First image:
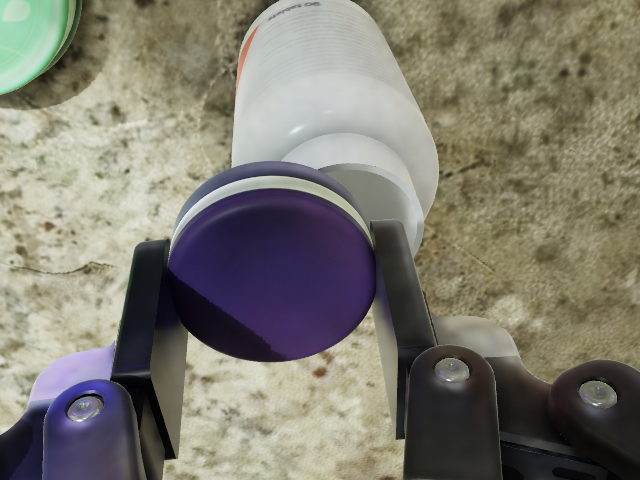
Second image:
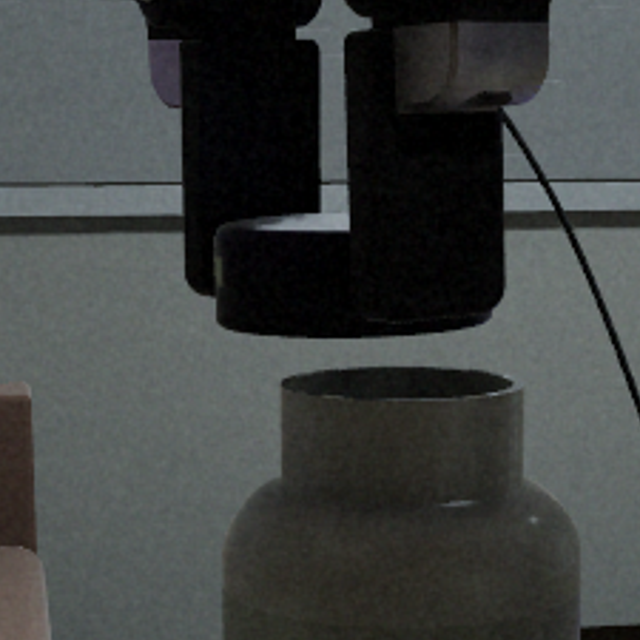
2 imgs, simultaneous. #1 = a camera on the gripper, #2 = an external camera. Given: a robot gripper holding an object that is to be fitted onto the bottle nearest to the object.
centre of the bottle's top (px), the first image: [345, 233]
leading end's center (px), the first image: [272, 246]
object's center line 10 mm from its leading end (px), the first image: [273, 276]
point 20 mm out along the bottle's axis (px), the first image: [357, 290]
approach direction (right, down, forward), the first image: [-0.08, -0.56, 0.83]
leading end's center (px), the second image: [354, 321]
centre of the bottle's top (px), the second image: [402, 382]
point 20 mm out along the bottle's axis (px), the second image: [402, 237]
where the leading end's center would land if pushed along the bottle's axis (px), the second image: [354, 368]
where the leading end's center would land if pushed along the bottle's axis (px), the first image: [271, 227]
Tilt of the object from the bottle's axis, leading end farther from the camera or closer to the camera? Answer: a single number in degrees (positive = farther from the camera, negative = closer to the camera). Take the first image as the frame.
-1.2
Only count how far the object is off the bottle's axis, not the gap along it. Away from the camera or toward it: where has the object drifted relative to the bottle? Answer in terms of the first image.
Toward it
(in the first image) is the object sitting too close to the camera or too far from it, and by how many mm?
too close to the camera, 3.6 mm
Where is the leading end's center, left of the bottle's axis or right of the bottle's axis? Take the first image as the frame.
left
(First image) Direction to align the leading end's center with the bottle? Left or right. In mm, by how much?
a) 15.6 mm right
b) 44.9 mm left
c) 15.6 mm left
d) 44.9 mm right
a
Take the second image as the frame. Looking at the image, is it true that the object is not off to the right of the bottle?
Yes
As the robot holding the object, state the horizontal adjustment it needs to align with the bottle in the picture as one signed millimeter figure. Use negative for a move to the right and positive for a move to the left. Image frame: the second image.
-6.8 mm
